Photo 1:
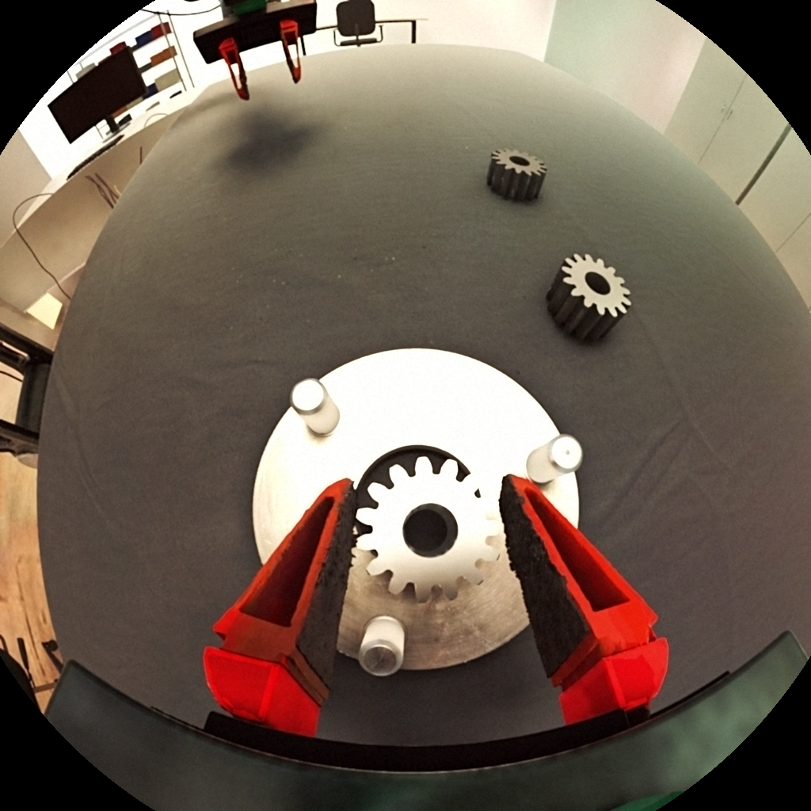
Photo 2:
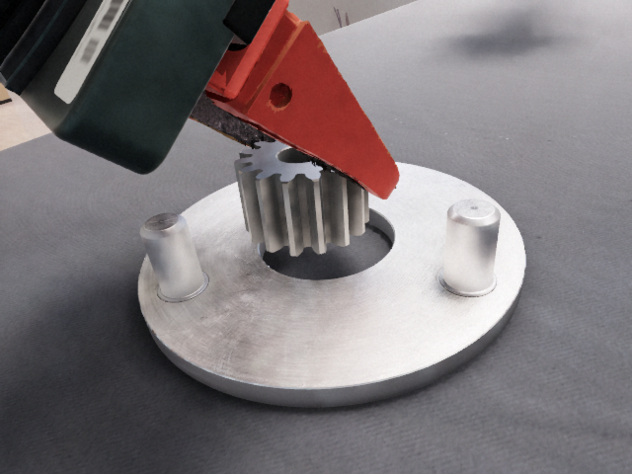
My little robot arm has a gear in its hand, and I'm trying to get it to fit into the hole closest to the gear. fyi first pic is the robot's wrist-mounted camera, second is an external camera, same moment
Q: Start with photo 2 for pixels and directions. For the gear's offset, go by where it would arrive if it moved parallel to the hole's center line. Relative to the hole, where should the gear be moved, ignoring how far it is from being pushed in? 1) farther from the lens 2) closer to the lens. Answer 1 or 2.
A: 1
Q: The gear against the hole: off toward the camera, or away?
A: toward the camera
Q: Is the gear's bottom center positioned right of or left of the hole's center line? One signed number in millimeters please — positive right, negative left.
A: -5.9
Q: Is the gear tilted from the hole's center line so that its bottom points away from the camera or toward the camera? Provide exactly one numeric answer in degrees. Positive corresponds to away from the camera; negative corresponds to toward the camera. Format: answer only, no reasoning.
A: -1
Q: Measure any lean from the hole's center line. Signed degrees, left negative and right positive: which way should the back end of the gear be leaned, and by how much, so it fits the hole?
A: -2°
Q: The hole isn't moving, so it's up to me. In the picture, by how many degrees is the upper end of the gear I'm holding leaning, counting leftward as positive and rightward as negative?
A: -2°
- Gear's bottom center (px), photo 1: (425, 530)
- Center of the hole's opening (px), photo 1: (417, 507)
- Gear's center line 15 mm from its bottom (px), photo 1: (428, 530)
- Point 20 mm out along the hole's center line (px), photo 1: (419, 505)
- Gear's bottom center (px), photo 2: (307, 222)
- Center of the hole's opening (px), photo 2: (325, 236)
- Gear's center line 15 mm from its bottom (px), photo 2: (303, 183)
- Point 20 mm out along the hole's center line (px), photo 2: (320, 189)
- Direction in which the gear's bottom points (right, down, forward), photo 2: [0.08, 0.85, 0.52]
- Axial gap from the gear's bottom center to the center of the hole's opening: 11.4 mm
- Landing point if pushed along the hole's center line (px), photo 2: (311, 249)
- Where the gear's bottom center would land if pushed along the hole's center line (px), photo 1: (424, 529)
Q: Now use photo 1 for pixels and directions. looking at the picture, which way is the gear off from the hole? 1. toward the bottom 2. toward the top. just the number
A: 1
